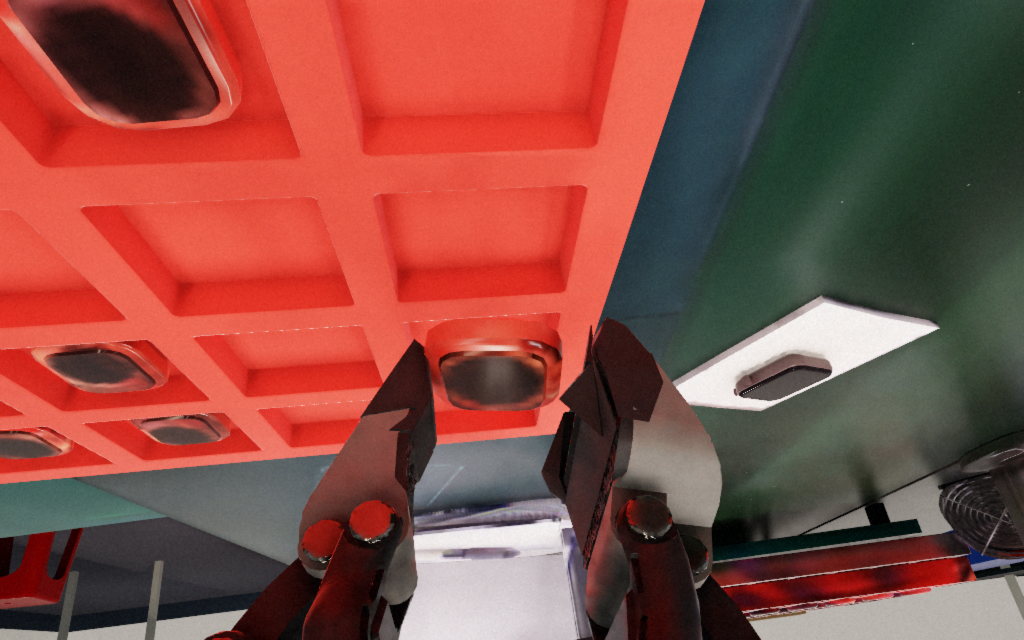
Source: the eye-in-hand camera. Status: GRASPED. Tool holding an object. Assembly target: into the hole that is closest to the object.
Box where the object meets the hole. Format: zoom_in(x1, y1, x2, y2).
zoom_in(280, 100, 710, 530)
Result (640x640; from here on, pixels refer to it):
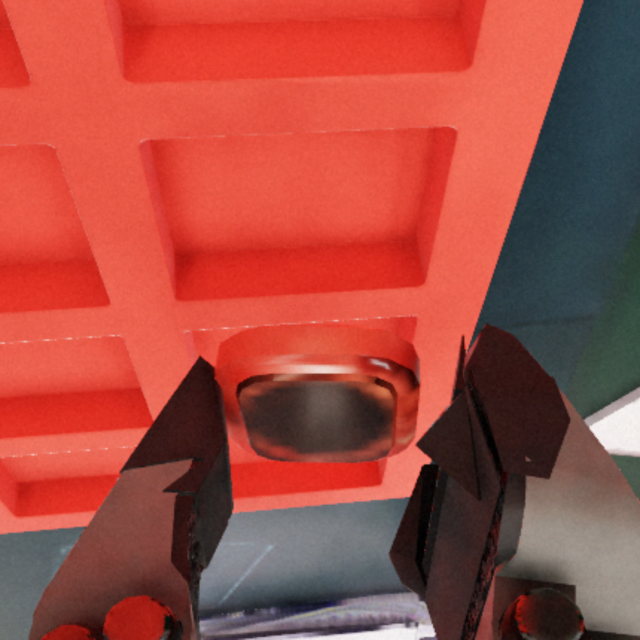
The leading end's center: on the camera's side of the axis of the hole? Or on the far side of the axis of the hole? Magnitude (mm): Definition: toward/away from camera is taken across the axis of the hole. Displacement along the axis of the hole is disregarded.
far side, 0.8 mm
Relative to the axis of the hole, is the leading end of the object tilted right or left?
right
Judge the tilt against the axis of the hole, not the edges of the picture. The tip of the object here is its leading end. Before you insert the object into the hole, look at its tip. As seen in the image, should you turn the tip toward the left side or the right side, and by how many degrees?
The left side, 8 degrees
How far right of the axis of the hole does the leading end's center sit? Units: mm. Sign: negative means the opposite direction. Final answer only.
0.3
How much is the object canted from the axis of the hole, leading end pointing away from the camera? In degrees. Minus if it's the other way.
3
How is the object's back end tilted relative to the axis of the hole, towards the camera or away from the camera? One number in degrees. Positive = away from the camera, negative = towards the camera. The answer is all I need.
-3
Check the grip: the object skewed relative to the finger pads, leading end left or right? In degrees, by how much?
0°
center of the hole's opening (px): (301, 224)
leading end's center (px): (320, 374)
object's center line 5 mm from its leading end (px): (319, 400)
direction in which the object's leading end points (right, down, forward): [0.02, -0.86, 0.51]
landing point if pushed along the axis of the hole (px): (303, 227)
